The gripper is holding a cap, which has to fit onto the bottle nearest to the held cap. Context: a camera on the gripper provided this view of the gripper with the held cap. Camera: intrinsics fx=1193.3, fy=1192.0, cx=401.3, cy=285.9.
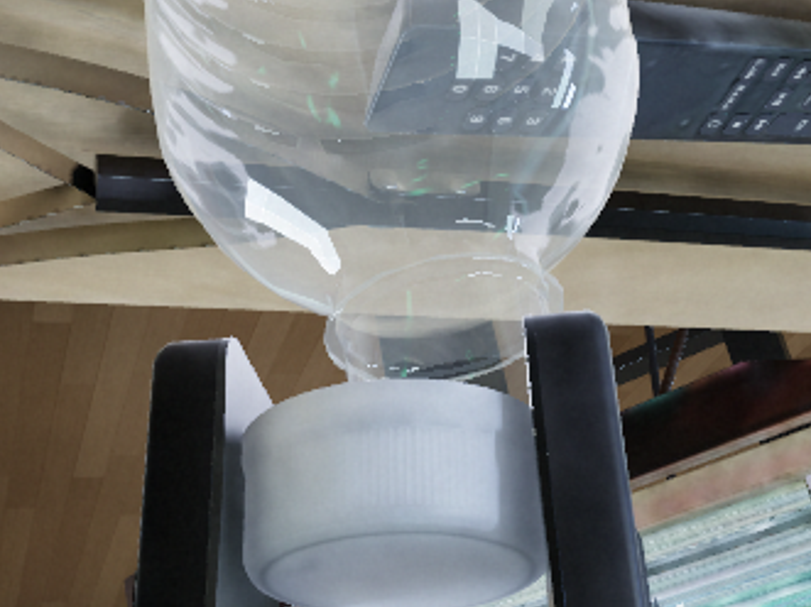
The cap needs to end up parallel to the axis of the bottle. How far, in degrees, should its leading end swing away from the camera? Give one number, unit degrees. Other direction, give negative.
1
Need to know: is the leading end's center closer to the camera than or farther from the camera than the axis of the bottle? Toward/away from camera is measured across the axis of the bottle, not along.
closer
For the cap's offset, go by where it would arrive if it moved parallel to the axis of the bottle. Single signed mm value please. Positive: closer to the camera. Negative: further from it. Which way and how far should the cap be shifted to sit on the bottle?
-18
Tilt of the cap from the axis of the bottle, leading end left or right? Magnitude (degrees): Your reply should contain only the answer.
right, 7°
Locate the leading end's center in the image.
[396, 446]
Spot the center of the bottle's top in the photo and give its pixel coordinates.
[446, 333]
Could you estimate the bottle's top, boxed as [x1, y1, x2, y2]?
[325, 265, 565, 391]
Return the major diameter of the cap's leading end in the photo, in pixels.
311 px
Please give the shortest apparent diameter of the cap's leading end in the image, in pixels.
124 px
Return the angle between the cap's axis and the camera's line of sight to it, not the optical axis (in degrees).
67°
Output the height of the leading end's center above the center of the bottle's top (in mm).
21 mm
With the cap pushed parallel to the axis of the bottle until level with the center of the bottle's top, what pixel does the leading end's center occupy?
[364, 260]
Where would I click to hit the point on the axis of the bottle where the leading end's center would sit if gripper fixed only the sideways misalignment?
[480, 502]
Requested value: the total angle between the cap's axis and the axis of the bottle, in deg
7°
